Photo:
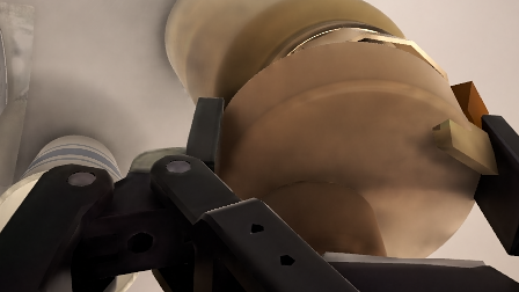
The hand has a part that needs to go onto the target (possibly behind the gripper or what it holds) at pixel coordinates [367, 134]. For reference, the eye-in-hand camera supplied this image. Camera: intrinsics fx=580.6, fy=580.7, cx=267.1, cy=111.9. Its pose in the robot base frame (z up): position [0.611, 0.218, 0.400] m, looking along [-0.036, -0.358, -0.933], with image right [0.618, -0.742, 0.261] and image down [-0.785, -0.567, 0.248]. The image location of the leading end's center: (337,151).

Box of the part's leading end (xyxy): [212, 39, 460, 240]
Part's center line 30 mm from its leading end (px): (357,221)
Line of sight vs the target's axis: 30 deg
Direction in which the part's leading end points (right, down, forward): [-0.08, -0.55, 0.83]
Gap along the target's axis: 13.9 mm
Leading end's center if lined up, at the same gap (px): (386,146)
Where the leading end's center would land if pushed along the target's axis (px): (321,138)

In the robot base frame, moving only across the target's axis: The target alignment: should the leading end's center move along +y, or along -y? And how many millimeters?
-y, 12.6 mm

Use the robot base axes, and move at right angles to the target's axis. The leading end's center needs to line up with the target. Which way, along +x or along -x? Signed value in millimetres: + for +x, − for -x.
10.7

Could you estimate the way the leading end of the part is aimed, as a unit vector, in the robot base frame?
[0.35, 0.08, -0.93]

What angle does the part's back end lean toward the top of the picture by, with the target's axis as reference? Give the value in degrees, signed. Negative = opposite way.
-19

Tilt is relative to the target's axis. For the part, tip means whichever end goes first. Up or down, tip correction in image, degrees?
Down 19°

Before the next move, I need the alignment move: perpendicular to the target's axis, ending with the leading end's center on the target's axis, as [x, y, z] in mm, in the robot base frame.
[10.7, -12.6, 0.0]

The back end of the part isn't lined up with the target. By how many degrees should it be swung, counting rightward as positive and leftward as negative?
+10°
